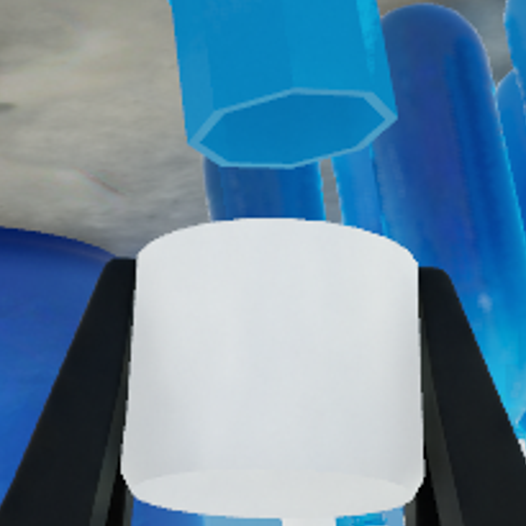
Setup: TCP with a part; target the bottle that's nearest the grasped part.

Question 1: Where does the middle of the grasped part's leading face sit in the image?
(276, 270)
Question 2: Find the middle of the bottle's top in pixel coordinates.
(293, 131)
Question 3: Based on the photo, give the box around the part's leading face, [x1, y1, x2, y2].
[135, 218, 417, 313]
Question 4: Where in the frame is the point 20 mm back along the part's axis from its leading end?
(273, 456)
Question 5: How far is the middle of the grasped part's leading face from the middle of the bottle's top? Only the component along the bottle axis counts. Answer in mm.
18.8 mm
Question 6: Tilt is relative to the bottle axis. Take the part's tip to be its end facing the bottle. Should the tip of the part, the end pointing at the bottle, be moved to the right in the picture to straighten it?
No
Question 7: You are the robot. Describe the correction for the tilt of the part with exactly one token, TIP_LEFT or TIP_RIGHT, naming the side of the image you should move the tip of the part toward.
TIP_LEFT
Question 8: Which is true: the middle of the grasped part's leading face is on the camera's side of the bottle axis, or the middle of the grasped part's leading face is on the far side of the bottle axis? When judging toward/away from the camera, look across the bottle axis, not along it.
Camera's side
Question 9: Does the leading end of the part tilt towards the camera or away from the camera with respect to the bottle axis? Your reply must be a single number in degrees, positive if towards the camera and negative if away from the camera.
-4
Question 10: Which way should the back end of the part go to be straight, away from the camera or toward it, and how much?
Away from the camera, 4 degrees.
